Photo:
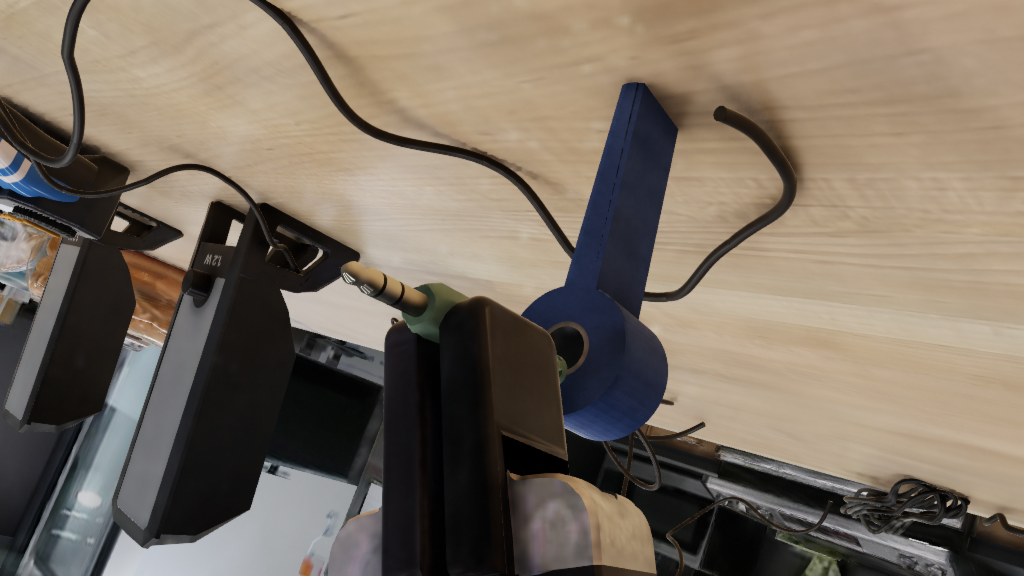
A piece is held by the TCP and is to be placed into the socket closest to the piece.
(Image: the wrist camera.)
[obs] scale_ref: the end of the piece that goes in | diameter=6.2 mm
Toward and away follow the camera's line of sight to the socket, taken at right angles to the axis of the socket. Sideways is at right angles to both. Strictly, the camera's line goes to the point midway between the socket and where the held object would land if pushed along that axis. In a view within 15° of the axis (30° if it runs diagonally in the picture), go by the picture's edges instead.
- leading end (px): (553, 371)
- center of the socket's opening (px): (563, 348)
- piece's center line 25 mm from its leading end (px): (467, 329)
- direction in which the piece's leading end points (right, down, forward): [0.55, 0.33, 0.77]
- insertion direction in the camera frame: [0.53, 0.37, 0.77]
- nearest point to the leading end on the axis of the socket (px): (554, 342)
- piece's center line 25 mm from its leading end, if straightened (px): (470, 322)
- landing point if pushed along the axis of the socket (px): (562, 376)
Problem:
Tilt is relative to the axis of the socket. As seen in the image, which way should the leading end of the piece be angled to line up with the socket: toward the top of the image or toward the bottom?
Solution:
bottom
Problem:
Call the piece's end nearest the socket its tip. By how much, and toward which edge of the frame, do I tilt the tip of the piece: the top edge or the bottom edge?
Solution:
2.5° toward the bottom edge
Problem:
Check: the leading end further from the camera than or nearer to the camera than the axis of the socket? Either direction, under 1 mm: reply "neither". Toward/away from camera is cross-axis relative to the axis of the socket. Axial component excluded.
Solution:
nearer
